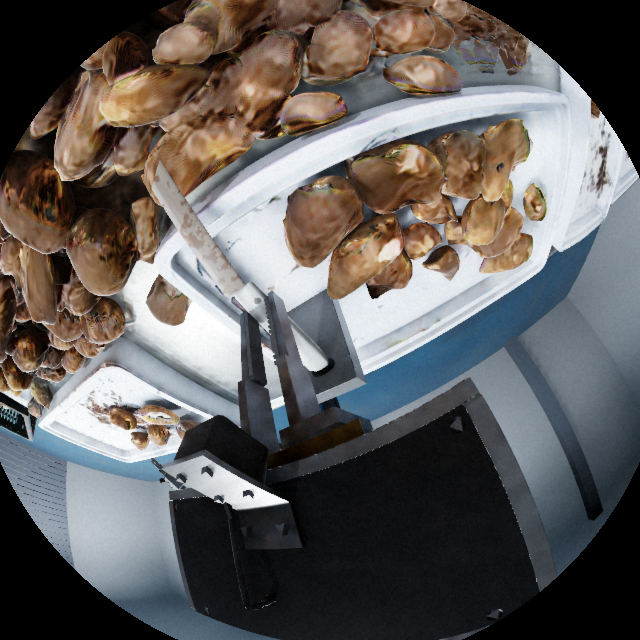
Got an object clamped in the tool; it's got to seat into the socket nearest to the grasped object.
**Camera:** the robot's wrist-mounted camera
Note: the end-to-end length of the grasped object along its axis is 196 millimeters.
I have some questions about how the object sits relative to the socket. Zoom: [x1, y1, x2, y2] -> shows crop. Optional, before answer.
[280, 310, 380, 410]
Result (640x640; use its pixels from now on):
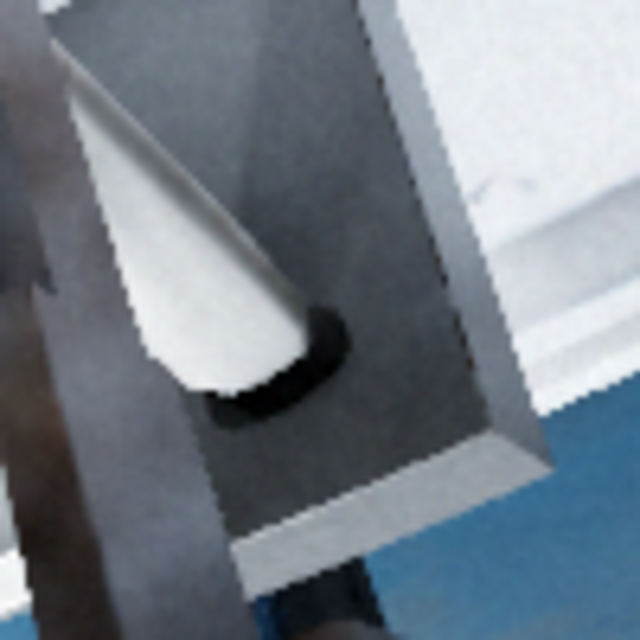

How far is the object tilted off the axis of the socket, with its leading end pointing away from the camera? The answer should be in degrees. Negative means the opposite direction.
-11

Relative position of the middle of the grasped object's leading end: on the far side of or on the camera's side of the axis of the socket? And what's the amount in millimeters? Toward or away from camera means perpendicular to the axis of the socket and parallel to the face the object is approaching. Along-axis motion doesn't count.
0 mm

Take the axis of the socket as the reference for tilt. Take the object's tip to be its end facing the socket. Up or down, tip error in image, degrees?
Down 11°
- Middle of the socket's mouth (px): (275, 368)
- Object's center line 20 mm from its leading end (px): (185, 283)
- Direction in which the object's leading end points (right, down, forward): [0.54, 0.64, 0.55]
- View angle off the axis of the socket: 36°
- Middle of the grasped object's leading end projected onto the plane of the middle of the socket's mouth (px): (275, 369)
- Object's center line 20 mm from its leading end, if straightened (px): (187, 318)
